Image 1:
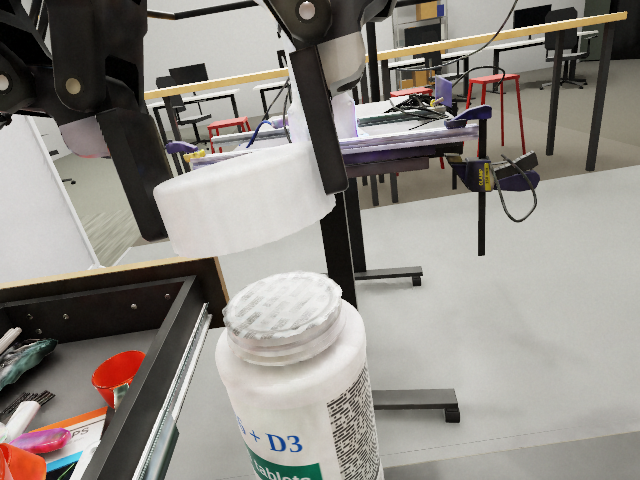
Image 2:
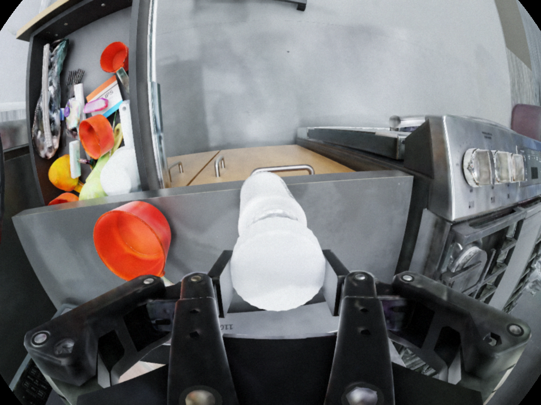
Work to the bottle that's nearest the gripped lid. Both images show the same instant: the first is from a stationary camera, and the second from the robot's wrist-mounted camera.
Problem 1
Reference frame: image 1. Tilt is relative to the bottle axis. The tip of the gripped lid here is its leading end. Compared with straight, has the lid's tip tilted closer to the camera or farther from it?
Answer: Closer to the camera.
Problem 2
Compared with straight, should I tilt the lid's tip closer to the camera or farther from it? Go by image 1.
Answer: Farther from the camera.
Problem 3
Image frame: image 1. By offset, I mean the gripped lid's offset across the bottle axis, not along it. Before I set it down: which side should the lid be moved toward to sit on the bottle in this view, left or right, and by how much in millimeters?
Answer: Right, 2.2 millimeters
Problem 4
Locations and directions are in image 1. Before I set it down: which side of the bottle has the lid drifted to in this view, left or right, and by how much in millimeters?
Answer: Left, 2.2 millimeters
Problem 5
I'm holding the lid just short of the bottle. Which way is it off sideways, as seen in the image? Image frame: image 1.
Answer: Left.
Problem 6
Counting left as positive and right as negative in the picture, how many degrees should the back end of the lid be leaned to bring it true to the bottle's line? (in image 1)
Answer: -5°
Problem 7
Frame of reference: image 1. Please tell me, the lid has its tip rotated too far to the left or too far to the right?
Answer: Too far to the right.
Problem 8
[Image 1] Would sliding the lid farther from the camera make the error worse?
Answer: Yes
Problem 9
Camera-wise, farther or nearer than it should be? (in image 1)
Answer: Farther
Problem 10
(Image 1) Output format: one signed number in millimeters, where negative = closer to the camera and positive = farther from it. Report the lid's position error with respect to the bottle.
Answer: 2.2
